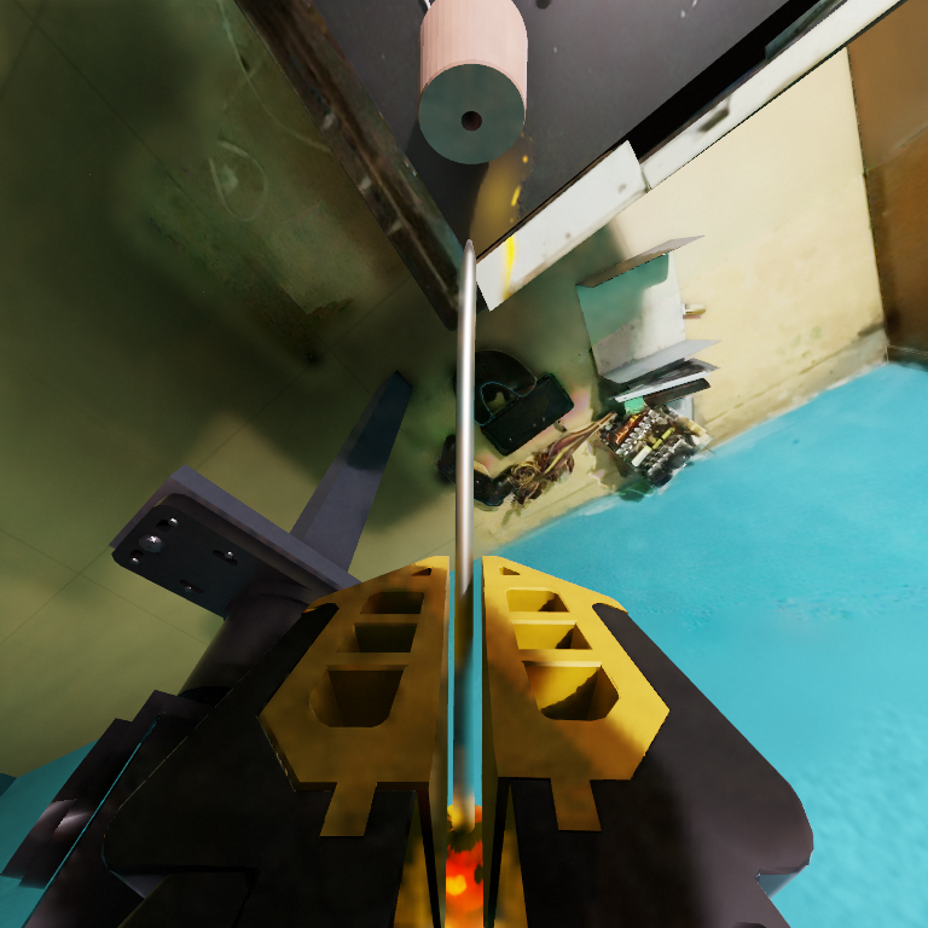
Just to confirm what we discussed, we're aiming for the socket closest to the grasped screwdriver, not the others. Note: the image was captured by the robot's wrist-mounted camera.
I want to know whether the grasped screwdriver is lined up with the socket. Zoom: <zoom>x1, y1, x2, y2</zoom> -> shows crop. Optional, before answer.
<zoom>300, 80, 600, 380</zoom>
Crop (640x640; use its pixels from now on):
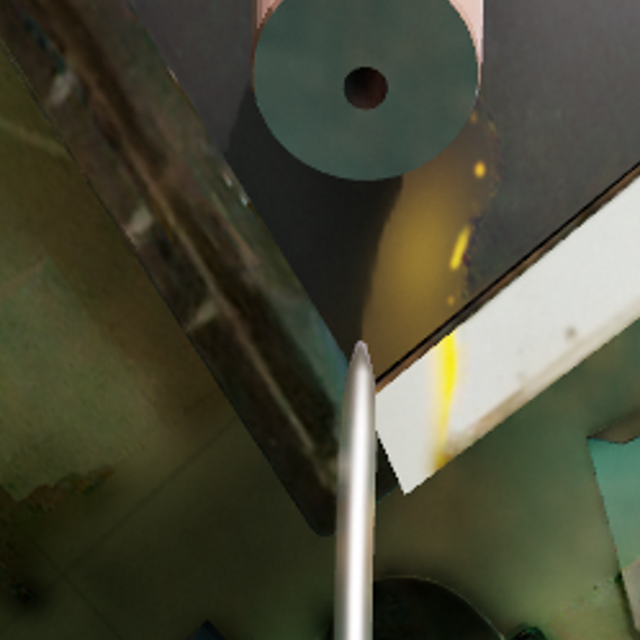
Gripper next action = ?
Swing the grasped screwdriver's back end 8° farther from the camera, pivoting on its leading end. Then push it straight in.
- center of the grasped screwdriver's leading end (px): (360, 345)
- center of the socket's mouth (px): (365, 88)
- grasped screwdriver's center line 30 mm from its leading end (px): (358, 561)
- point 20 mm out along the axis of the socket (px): (362, 246)
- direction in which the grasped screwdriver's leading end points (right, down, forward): [0.01, -1.00, 0.10]
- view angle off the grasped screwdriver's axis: 52°
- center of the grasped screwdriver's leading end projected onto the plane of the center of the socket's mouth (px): (365, 89)
